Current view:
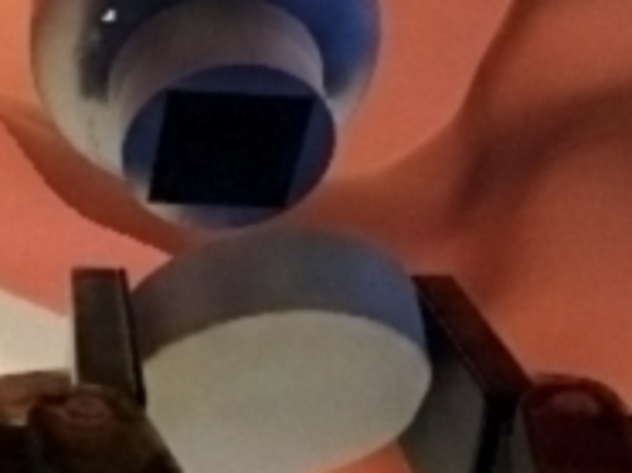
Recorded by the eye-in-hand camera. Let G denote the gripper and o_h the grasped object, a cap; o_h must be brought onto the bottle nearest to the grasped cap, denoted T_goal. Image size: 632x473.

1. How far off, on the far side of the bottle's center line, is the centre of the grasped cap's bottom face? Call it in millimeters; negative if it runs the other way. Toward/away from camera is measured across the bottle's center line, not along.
+6.5
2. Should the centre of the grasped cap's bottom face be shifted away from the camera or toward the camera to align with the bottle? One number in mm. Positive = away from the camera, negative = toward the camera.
-6.5
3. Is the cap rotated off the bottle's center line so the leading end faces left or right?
right
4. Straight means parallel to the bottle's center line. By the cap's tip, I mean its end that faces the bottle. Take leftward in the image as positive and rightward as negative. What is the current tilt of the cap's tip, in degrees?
-4°
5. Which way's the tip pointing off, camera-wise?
Toward the camera.
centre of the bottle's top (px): [229, 151]
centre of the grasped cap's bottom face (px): [267, 327]
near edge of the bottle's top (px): [211, 66]
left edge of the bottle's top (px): [123, 175]
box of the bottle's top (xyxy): [121, 64, 336, 230]
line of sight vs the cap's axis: 54 degrees
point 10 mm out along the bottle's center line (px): [239, 199]
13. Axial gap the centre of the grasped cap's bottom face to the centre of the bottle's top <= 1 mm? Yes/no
no
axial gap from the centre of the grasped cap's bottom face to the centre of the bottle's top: 27.7 mm
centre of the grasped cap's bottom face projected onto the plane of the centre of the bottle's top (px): [238, 184]
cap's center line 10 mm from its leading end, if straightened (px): [278, 387]
